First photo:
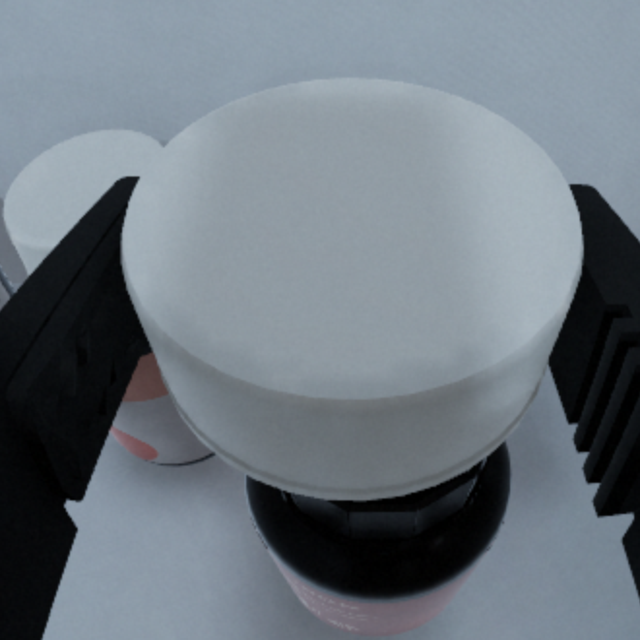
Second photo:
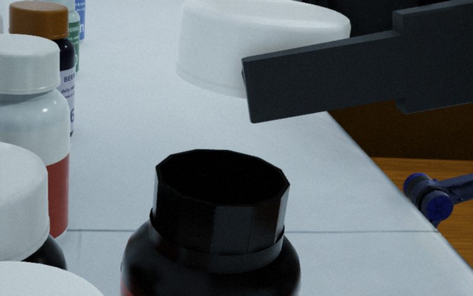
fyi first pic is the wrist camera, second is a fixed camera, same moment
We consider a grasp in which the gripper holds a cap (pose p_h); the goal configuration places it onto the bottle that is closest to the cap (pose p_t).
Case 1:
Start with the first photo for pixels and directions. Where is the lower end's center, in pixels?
(352, 311)

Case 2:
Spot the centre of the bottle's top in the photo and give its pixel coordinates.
(380, 400)

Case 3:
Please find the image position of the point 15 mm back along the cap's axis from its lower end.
(352, 222)

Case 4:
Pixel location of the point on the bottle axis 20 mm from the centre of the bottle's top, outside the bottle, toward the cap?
(383, 334)

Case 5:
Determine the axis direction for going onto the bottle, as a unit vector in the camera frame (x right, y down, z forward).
[-0.03, 0.71, 0.70]

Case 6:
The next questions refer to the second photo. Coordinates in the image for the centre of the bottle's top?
(222, 175)

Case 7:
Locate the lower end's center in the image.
(258, 76)

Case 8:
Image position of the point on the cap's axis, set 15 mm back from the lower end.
(265, 23)

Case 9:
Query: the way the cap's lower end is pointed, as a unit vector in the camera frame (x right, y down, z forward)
[-0.11, 0.93, 0.36]

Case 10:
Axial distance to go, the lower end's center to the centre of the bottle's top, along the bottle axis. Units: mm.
33 mm

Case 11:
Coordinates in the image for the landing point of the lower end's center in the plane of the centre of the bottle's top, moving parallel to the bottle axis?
(244, 181)

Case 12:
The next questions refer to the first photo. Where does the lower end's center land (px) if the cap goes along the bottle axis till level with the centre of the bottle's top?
(356, 432)

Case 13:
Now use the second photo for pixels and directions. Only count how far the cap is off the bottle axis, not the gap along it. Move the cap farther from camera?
Yes

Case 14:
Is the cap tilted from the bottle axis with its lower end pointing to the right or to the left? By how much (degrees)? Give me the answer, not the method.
0°

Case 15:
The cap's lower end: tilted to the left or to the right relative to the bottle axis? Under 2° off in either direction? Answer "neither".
neither
